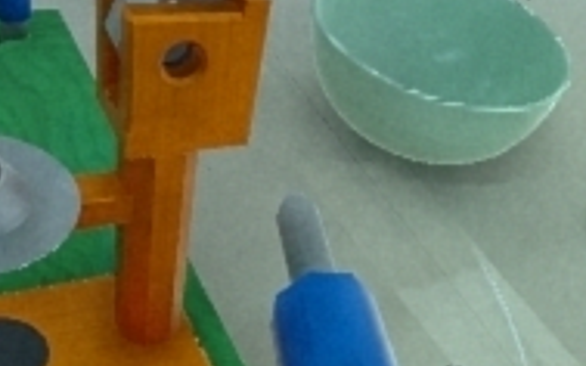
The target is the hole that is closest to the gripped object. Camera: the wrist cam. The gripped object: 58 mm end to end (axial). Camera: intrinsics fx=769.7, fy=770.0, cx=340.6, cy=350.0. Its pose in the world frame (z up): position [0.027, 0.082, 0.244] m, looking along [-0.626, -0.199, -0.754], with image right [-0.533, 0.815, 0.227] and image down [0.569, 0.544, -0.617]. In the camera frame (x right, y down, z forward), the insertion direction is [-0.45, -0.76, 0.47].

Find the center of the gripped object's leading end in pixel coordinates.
(293, 202)

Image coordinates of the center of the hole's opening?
(183, 63)

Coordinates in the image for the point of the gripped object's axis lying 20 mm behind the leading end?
(316, 288)

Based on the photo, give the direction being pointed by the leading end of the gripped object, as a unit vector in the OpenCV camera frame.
[-0.18, -0.67, 0.72]

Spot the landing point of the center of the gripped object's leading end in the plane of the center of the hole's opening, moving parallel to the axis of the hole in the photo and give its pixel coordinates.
(206, 63)

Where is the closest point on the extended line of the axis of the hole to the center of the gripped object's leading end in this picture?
(268, 204)

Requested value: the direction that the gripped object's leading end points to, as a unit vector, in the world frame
[-0.73, -0.66, -0.17]

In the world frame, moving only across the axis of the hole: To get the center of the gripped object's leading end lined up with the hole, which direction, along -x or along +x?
+x

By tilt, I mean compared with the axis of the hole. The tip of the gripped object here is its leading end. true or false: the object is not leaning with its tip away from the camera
false

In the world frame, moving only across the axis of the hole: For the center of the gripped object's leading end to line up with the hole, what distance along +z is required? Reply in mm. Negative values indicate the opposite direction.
0

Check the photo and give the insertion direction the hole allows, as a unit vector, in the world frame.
[-0.49, -0.87, 0.02]

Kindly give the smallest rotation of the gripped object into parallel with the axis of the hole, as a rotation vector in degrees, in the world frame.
[-9, 5, 19]

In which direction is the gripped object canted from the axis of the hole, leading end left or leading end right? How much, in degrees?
10° right

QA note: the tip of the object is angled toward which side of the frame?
Right

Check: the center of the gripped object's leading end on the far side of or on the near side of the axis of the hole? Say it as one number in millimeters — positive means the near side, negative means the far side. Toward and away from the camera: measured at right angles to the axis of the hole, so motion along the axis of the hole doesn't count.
-2

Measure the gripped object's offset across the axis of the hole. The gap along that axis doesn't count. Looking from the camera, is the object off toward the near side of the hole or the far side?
Far side
